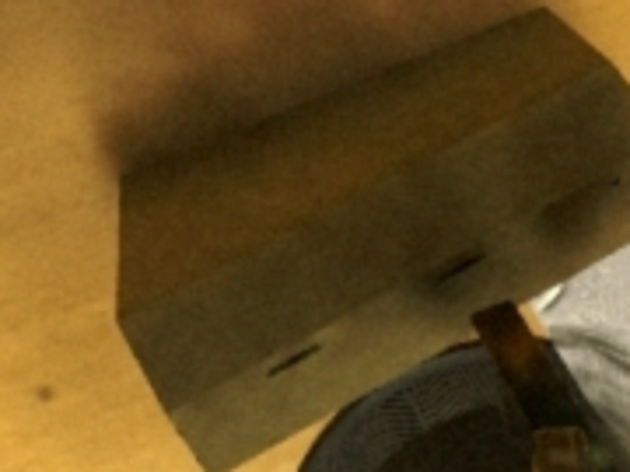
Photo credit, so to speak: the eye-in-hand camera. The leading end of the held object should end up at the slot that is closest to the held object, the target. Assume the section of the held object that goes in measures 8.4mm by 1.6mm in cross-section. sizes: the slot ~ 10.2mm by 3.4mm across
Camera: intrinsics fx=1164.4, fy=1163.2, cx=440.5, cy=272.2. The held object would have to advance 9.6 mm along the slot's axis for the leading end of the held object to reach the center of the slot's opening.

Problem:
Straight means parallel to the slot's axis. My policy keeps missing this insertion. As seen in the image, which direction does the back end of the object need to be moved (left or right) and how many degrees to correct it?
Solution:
Right, 2 degrees

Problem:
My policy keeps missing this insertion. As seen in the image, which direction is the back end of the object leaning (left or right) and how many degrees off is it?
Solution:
Left, 2 degrees

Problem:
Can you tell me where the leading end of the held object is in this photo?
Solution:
[489, 306]

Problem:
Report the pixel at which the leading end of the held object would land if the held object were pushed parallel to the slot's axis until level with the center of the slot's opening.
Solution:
[459, 262]

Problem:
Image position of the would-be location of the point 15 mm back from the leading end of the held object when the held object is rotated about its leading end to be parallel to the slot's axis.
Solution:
[538, 378]

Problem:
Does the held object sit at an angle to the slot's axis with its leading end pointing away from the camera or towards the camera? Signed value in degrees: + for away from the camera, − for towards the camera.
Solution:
12

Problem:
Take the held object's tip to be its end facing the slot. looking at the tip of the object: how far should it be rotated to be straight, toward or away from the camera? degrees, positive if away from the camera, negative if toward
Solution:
-12°

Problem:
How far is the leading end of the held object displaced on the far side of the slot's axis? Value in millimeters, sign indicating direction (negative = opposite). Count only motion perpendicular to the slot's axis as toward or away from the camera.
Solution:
-2

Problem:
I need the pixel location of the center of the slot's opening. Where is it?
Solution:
[460, 267]

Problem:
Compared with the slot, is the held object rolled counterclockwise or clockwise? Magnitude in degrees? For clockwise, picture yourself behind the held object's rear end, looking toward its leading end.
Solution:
Hard to tell from this view: probably between 32° clockwise and 1° counterclockwise. A closer look or another angle would help.

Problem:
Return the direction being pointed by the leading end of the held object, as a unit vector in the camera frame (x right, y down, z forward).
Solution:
[-0.43, -0.72, 0.54]

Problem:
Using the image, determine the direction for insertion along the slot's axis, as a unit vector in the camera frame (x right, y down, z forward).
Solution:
[-0.52, -0.78, 0.35]

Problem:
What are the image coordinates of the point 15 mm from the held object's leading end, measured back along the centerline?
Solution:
[532, 375]

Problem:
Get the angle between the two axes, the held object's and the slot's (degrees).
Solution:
12
